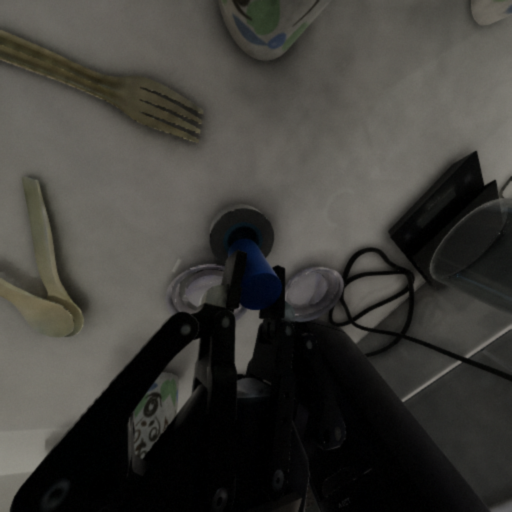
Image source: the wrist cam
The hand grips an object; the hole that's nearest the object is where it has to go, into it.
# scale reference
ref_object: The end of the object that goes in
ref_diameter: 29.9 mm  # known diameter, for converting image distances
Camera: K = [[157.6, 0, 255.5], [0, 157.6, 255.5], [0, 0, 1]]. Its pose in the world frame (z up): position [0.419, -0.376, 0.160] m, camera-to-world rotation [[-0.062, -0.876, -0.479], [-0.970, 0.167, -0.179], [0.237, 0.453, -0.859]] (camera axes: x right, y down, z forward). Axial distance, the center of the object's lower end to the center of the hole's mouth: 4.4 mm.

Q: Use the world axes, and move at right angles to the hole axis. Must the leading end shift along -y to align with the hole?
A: Yes
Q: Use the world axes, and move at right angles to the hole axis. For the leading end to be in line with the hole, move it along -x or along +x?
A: +x
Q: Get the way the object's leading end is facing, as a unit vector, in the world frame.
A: [-0.02, 0.01, -1.00]
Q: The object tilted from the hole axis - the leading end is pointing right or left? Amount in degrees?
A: Left, 0.9°
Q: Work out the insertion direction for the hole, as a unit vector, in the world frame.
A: [0.00, 0.00, -1.00]
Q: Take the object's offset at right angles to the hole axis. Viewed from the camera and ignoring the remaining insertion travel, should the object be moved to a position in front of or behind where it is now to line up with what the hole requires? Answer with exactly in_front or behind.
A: in_front
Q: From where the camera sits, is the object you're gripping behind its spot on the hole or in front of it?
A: Behind
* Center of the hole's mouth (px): (243, 241)
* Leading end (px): (243, 253)
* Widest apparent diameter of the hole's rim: 32 px
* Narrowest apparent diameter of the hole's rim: 29 px
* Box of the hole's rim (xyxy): [227, 226, 258, 256]
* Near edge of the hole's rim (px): (237, 227)
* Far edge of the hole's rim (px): (248, 254)
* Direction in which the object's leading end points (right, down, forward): [-0.25, -0.43, 0.87]
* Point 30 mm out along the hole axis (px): (249, 256)
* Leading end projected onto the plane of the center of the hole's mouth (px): (242, 251)
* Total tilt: 1.3°
